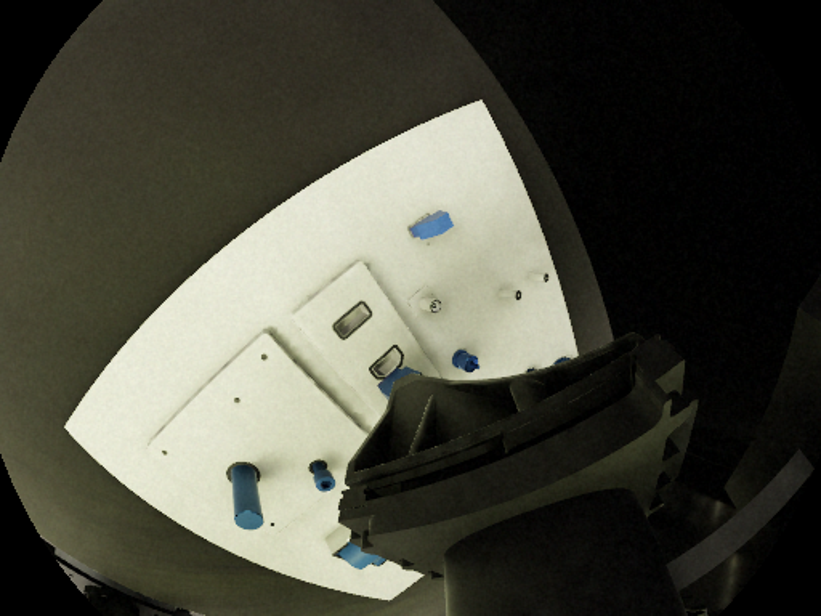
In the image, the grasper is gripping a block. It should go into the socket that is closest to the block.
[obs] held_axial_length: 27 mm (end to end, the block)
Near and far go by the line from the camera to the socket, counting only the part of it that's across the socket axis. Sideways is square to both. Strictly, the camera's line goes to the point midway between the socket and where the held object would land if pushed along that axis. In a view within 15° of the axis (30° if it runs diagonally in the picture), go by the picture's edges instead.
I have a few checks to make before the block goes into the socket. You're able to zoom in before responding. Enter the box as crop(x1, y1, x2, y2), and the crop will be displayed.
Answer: crop(300, 270, 470, 440)
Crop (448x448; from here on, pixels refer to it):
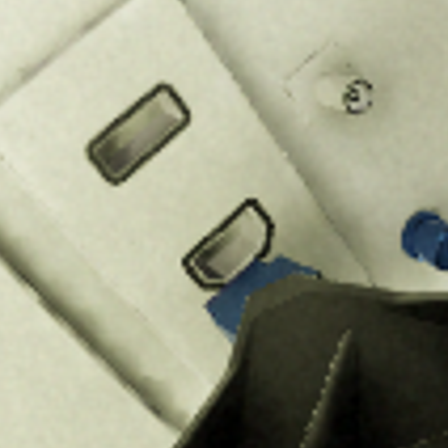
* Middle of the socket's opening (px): (232, 249)
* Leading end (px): (237, 293)
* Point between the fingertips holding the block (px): (291, 306)
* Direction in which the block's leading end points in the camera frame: [-0.53, -0.05, 0.85]
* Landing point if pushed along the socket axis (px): (225, 283)
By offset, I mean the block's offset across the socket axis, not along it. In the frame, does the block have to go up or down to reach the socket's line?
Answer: It has to go up in the frame.
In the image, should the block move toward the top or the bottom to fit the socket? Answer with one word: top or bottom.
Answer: top
